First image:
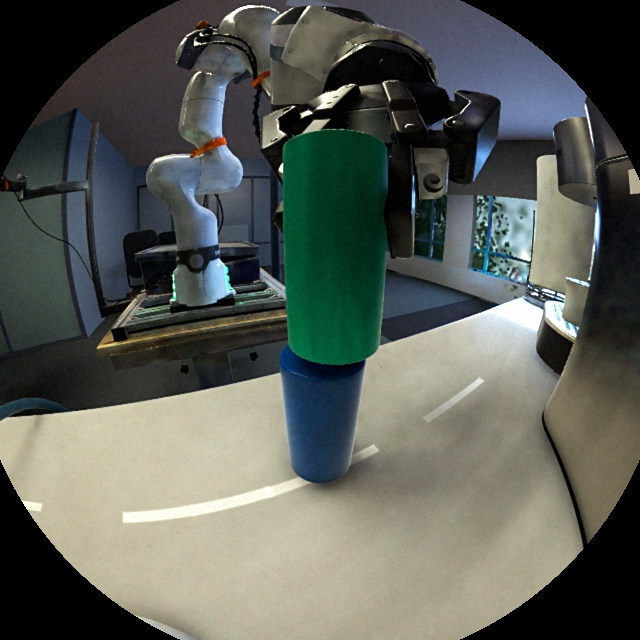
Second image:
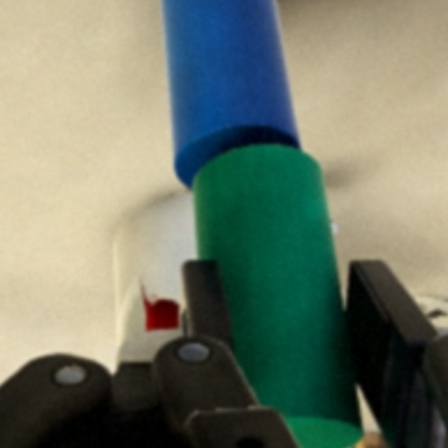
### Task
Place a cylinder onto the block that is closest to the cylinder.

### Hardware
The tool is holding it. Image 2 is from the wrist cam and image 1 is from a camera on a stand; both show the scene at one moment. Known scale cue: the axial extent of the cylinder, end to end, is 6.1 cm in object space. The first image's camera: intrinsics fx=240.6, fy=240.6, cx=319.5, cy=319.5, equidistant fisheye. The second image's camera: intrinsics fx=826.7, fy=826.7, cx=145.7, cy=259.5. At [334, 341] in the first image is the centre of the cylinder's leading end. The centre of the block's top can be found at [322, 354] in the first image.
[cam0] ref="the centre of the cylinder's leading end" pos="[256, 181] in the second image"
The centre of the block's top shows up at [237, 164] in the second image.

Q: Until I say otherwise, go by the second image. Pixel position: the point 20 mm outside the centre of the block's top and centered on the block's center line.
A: [247, 239]

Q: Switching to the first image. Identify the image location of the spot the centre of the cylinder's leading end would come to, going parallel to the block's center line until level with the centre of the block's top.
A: [333, 355]

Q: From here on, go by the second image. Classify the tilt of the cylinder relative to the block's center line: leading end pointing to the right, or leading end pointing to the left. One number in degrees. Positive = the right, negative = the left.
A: 1

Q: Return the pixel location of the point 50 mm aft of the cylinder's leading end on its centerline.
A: [280, 390]

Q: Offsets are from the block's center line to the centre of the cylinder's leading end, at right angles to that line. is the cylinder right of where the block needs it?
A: yes

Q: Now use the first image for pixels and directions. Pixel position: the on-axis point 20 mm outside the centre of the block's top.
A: [323, 297]

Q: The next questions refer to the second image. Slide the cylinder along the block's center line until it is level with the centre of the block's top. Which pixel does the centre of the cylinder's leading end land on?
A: [254, 162]

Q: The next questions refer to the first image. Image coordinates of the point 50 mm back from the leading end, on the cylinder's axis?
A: [335, 181]

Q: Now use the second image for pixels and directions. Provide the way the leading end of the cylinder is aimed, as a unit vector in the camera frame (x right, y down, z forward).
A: [-0.03, -0.88, 0.48]
